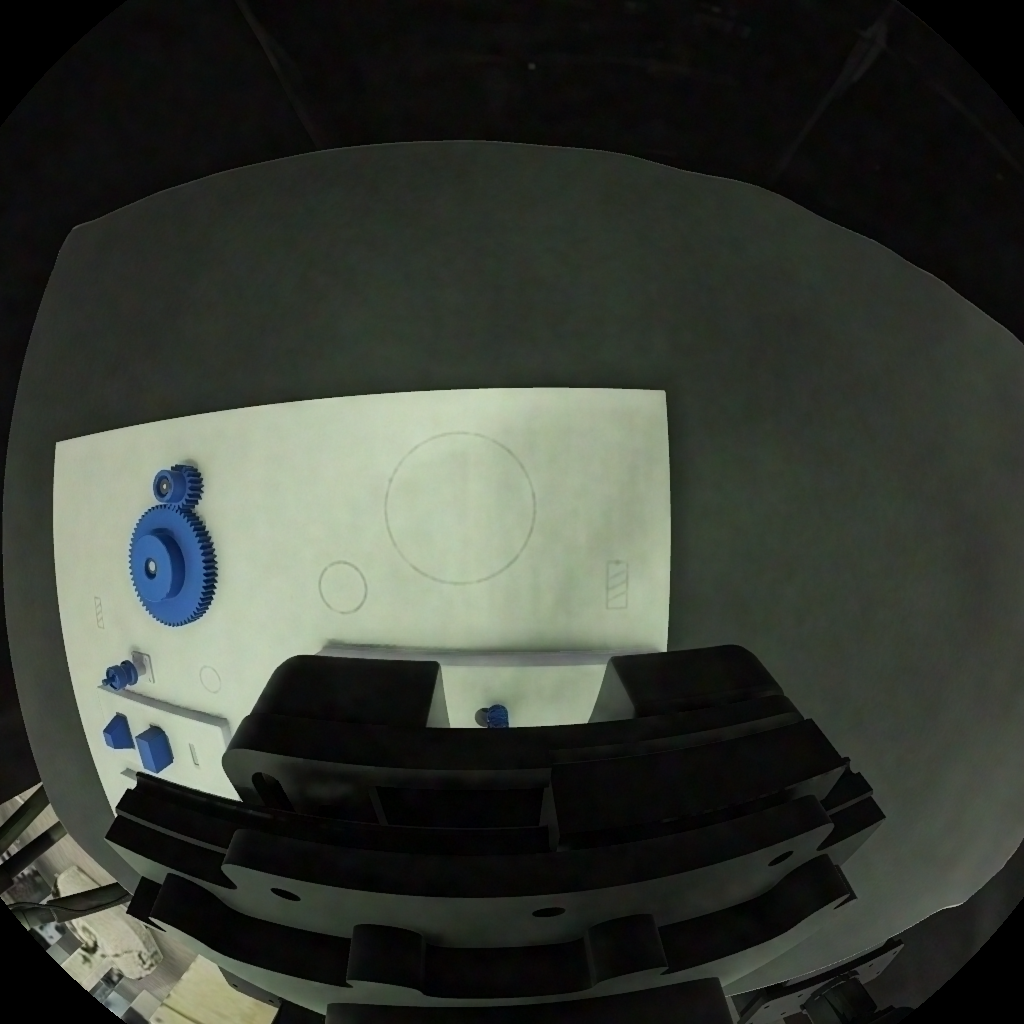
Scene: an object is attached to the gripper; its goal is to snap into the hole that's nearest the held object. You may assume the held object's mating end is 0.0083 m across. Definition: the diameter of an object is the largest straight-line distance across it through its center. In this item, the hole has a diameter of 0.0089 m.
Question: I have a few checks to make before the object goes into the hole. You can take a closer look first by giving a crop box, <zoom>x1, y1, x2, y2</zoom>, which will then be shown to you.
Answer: <zoom>470, 670, 570, 770</zoom>
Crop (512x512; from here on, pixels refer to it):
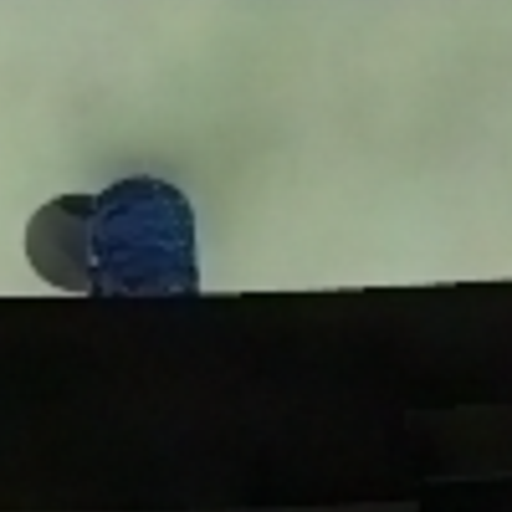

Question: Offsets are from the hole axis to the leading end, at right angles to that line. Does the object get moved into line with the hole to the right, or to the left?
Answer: left

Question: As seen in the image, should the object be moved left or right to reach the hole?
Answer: Left

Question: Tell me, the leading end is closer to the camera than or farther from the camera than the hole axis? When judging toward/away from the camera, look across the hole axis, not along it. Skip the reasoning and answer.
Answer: Closer

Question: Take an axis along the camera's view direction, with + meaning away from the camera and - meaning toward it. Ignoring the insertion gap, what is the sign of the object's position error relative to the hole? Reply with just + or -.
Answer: -

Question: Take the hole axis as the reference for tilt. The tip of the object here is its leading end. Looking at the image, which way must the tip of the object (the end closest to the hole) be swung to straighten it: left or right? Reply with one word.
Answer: right

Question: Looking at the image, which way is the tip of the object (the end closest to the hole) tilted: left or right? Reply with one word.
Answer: left

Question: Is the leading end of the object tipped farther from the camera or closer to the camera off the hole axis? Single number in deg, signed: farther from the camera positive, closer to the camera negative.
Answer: -5

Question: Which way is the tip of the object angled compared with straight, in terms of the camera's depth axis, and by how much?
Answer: Toward the camera, 5°
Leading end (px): (139, 217)
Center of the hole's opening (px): (81, 244)
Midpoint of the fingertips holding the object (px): (139, 372)
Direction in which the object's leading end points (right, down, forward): [-0.05, -0.09, 0.99]
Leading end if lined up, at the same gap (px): (79, 253)
